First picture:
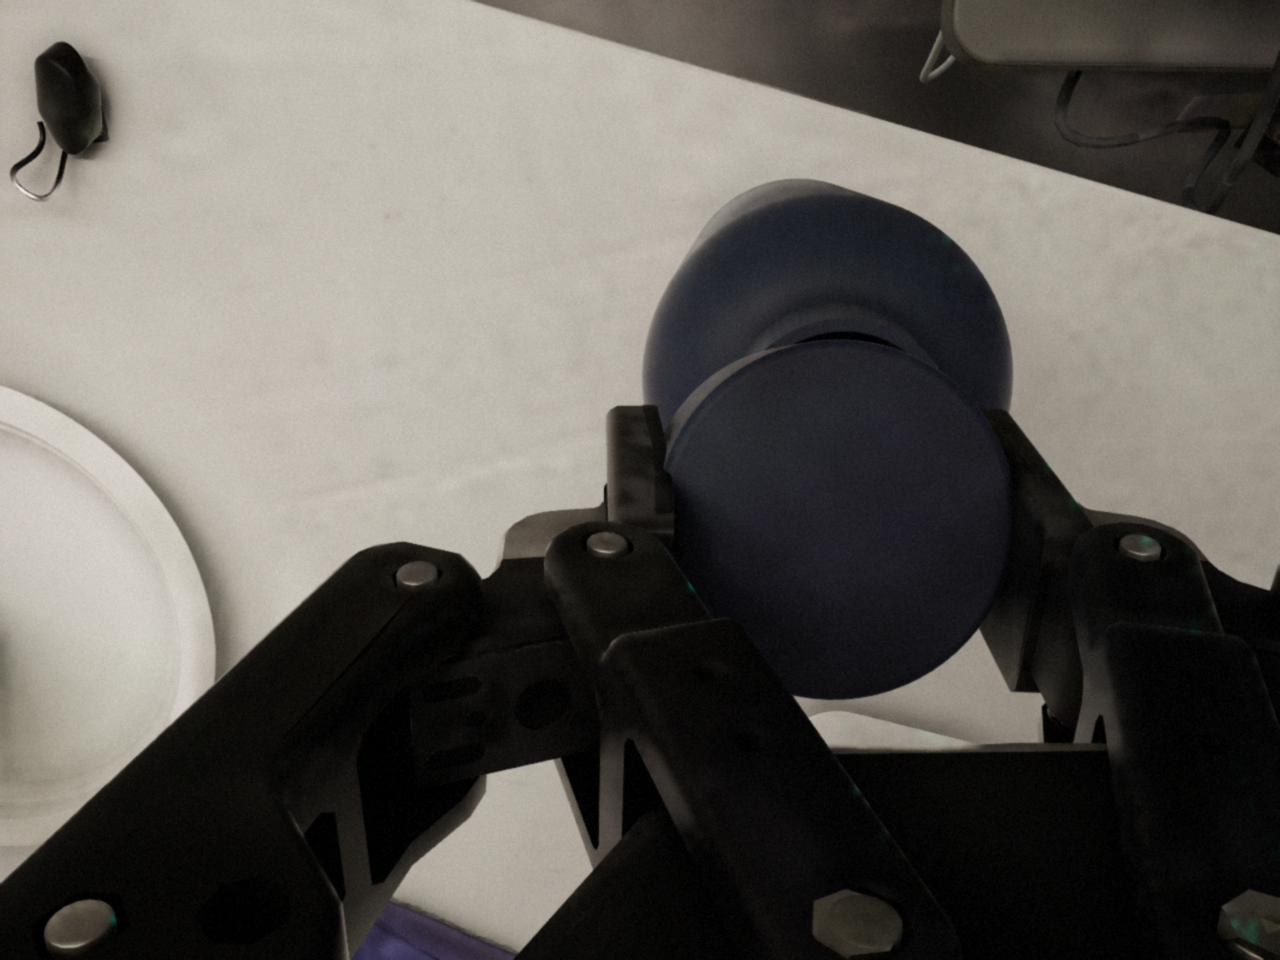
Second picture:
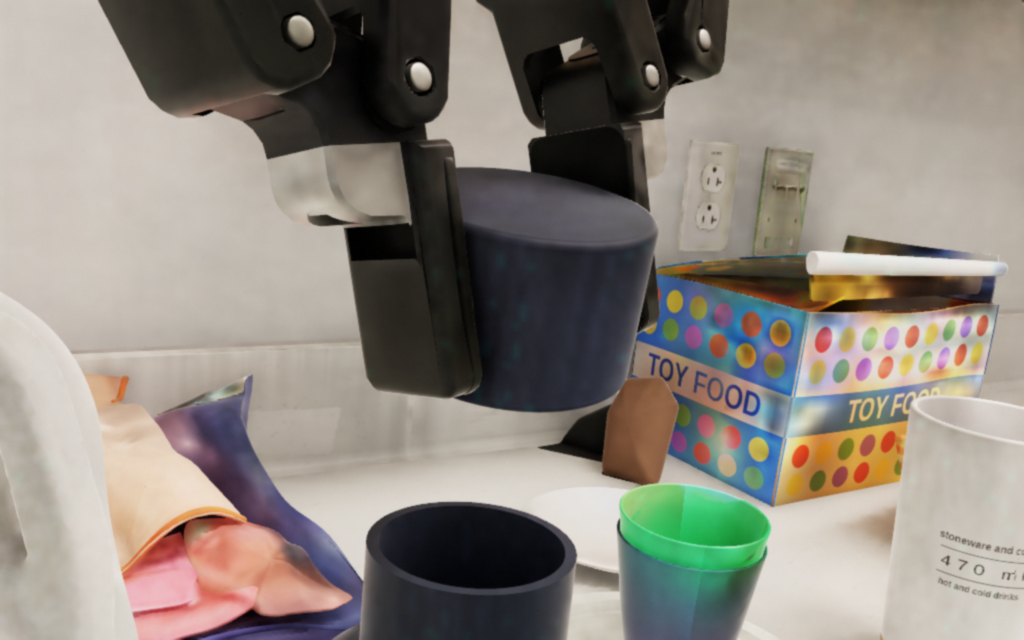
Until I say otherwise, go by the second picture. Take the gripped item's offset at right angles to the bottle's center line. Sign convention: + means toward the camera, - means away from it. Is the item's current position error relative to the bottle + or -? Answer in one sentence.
The error is -.
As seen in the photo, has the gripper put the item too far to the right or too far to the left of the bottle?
It has put it too far to the right.
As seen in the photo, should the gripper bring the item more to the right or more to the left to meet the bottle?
It should bring it more to the left.
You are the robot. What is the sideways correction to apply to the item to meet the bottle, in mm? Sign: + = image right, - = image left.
-2.9 mm
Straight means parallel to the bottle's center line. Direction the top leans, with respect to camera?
Toward the camera.
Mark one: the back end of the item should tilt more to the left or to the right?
left
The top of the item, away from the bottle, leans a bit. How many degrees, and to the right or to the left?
3.2° to the right
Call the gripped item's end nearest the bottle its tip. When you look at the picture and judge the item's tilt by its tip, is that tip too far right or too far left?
The tip is too far left.
